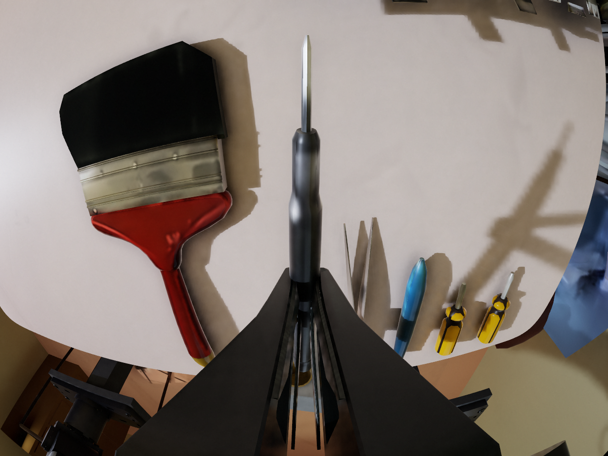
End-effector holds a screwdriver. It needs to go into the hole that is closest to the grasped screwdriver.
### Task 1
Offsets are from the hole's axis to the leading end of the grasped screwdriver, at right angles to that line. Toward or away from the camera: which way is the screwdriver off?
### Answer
Away from the camera
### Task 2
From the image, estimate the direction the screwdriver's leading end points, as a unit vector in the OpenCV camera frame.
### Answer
[-0.01, 0.79, 0.61]
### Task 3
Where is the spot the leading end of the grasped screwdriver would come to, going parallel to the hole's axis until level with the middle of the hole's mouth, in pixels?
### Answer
(304, 370)
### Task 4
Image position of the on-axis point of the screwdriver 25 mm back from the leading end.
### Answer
(303, 342)
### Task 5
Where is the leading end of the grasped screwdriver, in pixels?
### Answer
(303, 363)
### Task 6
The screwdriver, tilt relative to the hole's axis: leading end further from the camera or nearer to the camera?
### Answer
further
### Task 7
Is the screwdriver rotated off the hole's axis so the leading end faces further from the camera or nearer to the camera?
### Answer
further
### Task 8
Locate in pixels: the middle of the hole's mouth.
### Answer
(297, 373)
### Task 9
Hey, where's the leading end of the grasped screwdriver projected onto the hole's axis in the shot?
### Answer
(296, 367)
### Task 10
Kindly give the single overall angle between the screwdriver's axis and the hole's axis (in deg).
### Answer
13
